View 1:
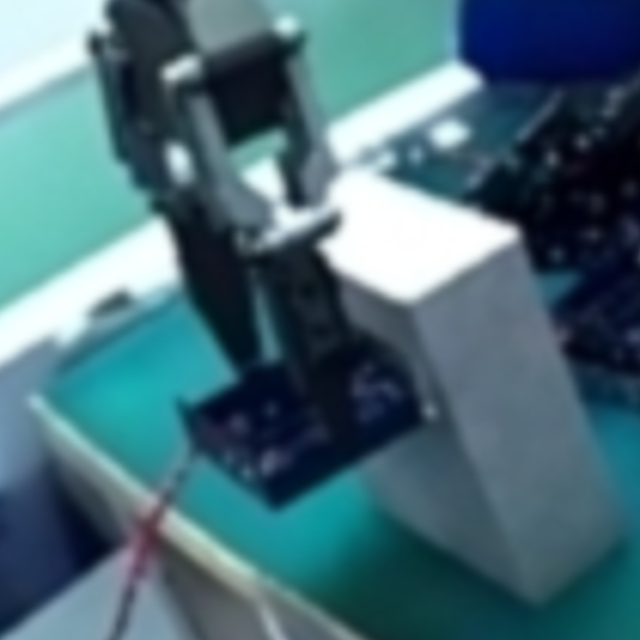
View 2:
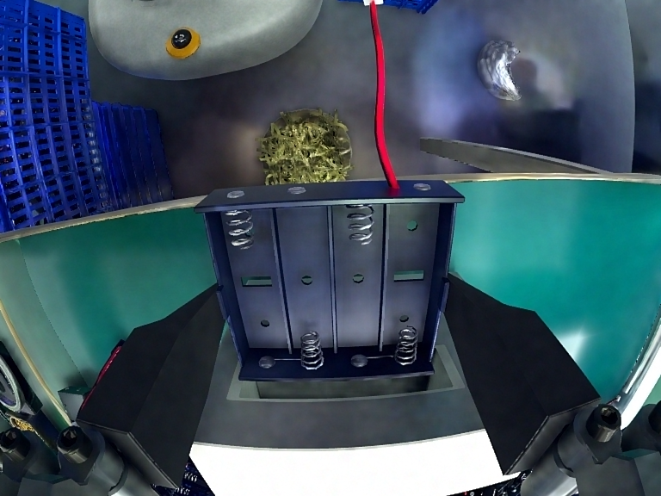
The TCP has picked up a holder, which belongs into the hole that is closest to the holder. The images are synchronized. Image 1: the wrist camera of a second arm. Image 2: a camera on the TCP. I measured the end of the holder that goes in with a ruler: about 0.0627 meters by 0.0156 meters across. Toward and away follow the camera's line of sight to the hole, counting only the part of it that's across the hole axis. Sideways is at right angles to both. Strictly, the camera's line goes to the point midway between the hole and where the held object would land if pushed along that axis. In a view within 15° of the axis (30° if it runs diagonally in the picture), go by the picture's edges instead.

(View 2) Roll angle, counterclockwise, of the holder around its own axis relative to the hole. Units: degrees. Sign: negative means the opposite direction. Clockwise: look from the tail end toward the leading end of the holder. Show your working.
Across its leading end, its midline runs from (243,365) to (428,359)
Matched to the hole, that would run from (243,367) to (428,357)
So it's rolled about 1° clockwise
So: -1
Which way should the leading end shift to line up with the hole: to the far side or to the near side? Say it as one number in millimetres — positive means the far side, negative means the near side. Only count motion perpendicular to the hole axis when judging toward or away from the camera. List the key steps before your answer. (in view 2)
View 2: leading end at (336,365), hole at (345,374)
View 1: leading end at (371,369), hole at (370,357)
Let g be the gap along the axis, d the offset away from view 2's camera, and s the offset to the right in view 2
s ≈ -3.2 mm
In view 2 it looks 3.0 mm out along the axis: 0.72 g + 0.7 d + 0.01 s = 3.0
In view 1 it looks 3.3 mm across the axis (down is positive): 0.89 d - 0.45 s = 3.3
Solving: g = 2.2 mm, d = 2.1 mm
So: -2.1
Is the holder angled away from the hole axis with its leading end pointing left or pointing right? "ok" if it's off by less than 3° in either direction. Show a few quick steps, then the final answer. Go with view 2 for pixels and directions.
Leading end at (336,365)
50 mm back along its center line: (329,222)
If it were straight, that would be at (331,217)
The difference has a component of 2.0 px left
At about 3.96 px/mm, that's 2.0 / 3.96 = 0.5 mm
Its tail end leans asin(0.5 / 50) = 1° that way, so its leading end points right
So: ok
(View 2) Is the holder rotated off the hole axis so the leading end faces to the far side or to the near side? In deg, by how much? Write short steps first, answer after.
Leading end at (336,365)
50 mm back along its center line: (329,222)
If it were straight, that would be at (331,217)
The difference has a component of 4.2 px to the near side
At about 1.12 px/mm, that's 4.2 / 1.12 = 3.8 mm
Its tail end leans asin(3.8 / 50) = 4° that way, so its leading end points to the far side
So: Far side, 4°
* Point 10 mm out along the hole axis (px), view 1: (345,372)
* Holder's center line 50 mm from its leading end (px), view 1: (243,441)
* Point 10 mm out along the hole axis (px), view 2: (345,351)
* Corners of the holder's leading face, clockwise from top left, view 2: (248,350), (423,344), (434,376), (239,382)
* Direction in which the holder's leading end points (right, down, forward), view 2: [0.04, 0.90, 0.43]
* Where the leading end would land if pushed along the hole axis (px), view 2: (336,370)
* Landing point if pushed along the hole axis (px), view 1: (377,366)
